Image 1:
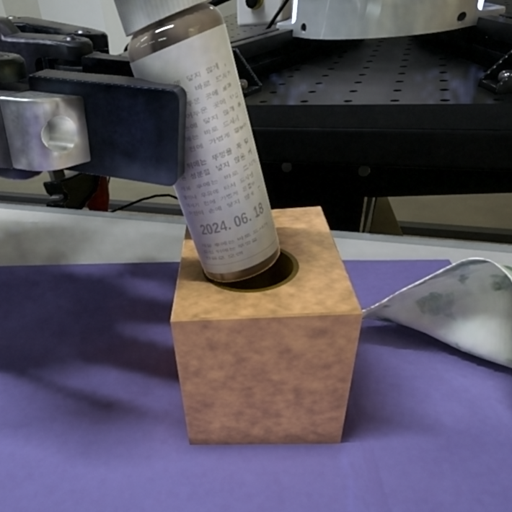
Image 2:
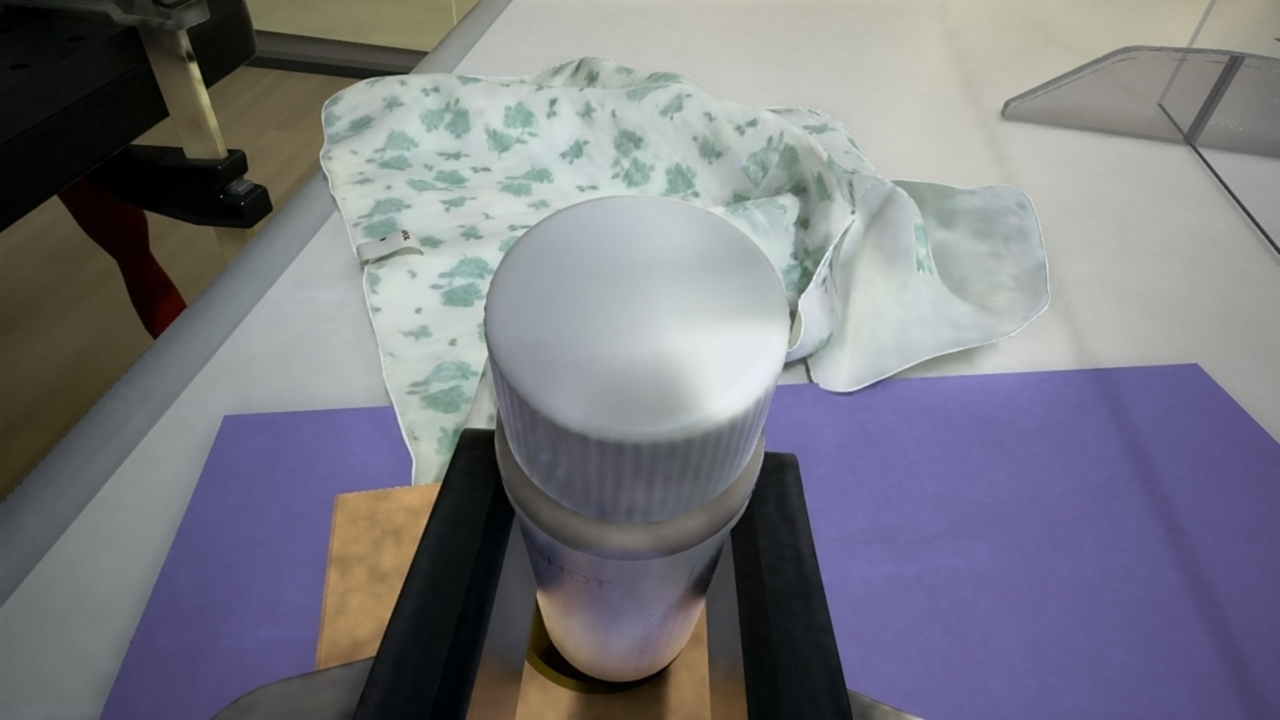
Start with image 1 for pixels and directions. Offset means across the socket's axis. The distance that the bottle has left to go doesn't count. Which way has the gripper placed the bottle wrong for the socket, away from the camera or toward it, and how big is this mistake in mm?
Toward the camera, 3 mm.
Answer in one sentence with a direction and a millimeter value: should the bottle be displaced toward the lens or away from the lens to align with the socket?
It should be displaced 3 mm away from the lens.
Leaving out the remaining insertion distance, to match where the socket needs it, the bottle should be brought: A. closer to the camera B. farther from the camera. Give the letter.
B
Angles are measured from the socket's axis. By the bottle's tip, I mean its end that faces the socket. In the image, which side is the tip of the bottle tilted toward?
Right
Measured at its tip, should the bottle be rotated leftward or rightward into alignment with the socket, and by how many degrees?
Leftward, 13.8°
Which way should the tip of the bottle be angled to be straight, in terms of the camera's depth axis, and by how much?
Away from the camera, 4.0°
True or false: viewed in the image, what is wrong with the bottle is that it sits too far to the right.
False
